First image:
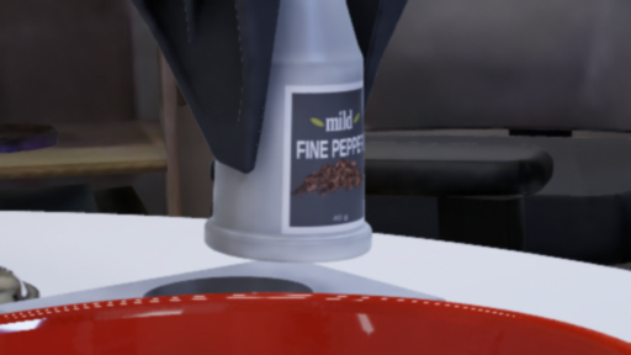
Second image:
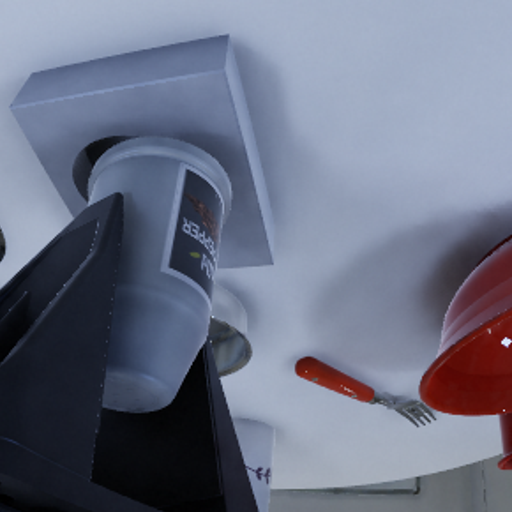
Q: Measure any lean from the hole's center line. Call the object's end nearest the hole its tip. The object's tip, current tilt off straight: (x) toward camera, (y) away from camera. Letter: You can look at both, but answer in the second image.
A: y
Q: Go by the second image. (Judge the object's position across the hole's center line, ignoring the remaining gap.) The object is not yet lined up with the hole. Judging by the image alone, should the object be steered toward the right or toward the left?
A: Toward the left
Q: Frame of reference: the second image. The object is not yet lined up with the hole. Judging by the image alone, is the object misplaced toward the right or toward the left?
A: Toward the right
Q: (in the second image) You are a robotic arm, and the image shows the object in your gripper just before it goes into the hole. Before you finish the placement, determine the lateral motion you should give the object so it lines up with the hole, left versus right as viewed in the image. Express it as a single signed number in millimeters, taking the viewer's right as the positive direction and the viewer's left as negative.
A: -9 mm
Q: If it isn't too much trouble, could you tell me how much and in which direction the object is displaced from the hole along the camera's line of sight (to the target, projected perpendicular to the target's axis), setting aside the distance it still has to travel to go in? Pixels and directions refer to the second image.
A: 16 mm toward the camera
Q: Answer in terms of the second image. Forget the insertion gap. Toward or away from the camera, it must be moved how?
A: Away from the camera
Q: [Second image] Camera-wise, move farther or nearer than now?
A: Farther
